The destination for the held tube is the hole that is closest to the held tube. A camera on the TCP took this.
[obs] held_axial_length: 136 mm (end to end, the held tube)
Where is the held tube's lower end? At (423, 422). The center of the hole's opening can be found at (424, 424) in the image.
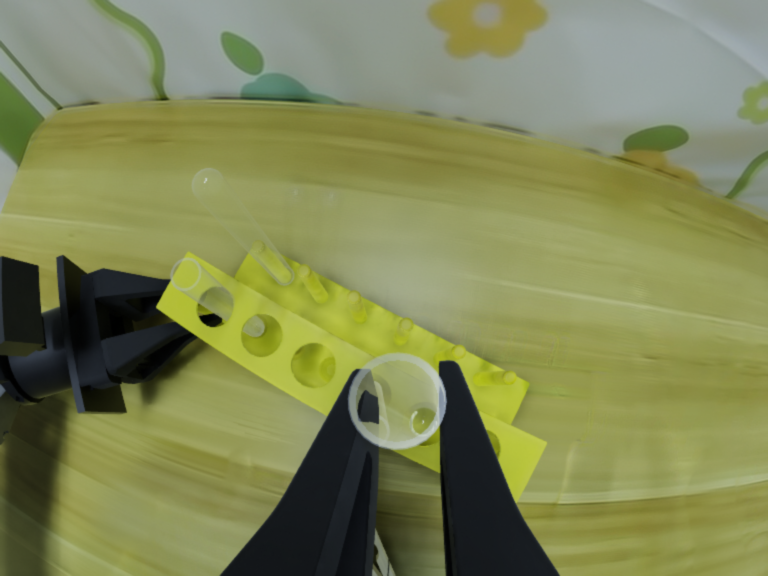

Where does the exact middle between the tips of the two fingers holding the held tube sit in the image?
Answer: (406, 381)
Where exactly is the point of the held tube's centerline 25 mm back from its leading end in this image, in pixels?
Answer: (422, 420)
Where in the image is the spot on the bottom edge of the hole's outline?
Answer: (424, 446)
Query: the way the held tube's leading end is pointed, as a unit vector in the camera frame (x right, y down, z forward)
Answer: [0.13, 0.35, 0.93]
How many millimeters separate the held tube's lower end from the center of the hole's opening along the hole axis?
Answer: Hard to tell when looking along the axis: about 2 to 24 mm. A look from the side would help.
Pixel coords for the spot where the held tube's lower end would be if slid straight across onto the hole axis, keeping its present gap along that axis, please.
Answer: (427, 426)
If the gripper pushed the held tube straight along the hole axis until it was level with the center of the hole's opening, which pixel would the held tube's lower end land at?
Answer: (421, 420)
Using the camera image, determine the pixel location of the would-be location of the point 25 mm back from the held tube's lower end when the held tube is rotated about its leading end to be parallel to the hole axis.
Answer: (430, 427)
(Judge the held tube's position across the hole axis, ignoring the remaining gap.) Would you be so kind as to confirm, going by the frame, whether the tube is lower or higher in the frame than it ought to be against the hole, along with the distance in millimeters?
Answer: Higher, 2.0 mm
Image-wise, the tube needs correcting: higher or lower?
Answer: Lower
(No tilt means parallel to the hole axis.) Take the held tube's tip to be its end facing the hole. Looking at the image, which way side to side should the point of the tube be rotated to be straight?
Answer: Left
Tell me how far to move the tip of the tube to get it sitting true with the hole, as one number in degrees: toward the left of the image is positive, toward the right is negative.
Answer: 8°
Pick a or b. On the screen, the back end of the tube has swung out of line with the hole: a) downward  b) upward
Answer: b
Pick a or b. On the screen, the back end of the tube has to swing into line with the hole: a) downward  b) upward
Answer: a
